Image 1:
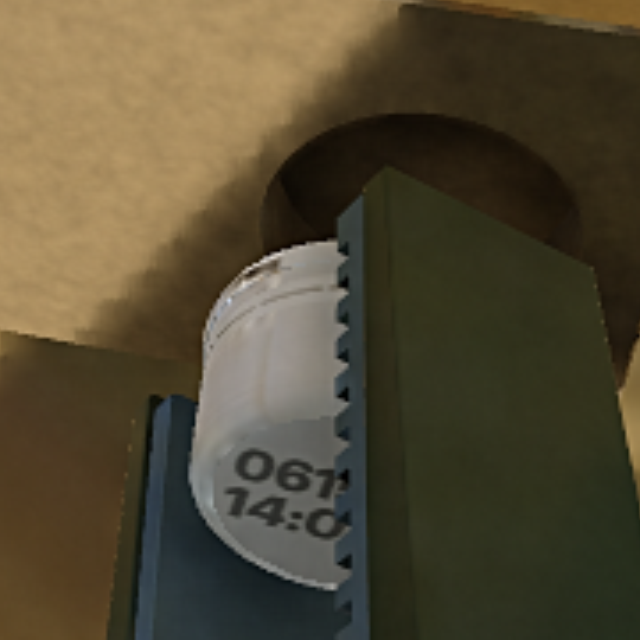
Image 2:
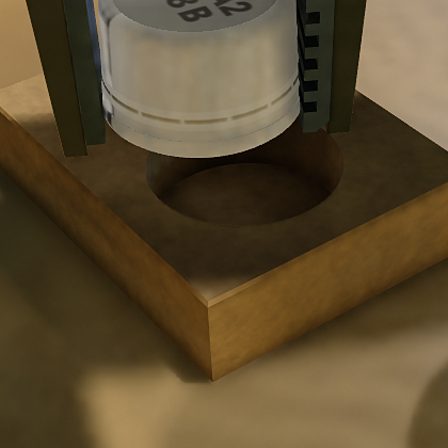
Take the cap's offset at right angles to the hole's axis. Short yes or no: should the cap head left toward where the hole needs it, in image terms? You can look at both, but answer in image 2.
No
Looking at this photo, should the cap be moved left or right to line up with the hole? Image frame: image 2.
It should be moved right.
